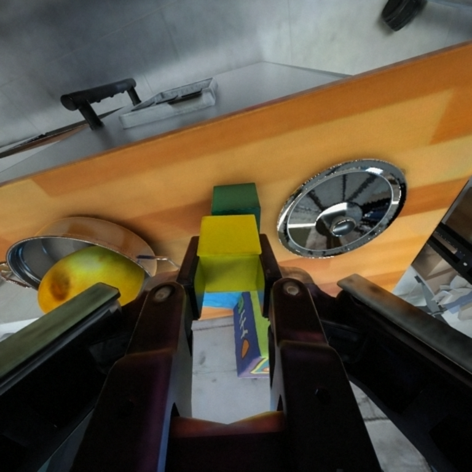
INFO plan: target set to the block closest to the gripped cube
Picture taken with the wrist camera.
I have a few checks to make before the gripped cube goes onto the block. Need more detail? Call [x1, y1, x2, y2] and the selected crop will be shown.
[160, 180, 270, 290]
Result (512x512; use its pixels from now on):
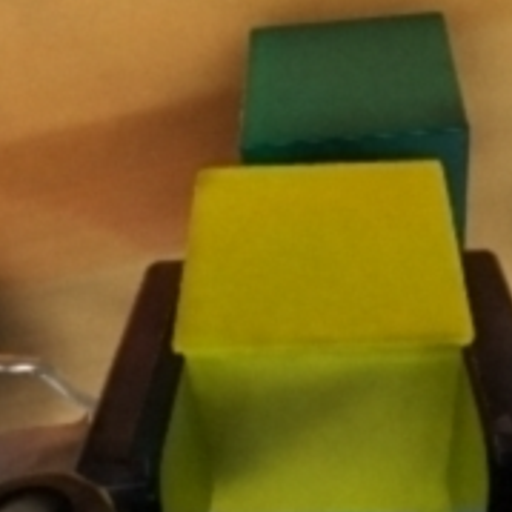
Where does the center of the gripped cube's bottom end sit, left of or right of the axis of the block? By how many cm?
0.5 cm left
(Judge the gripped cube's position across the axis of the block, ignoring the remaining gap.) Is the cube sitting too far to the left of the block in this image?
Yes
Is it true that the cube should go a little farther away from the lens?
Yes
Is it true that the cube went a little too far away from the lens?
No
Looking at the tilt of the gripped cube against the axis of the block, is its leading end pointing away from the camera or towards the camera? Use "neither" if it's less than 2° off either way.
neither
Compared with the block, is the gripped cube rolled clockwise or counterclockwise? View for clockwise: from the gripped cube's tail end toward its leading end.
clockwise
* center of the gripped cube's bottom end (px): (324, 258)
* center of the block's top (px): (360, 224)
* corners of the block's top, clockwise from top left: (235, 142), (472, 125), (465, 292), (266, 307)
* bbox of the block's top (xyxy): [235, 125, 472, 307]
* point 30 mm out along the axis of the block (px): (374, 404)
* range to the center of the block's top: 11.8 cm
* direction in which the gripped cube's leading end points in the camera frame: [-0.04, -0.68, 0.73]
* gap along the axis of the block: 0.7 cm
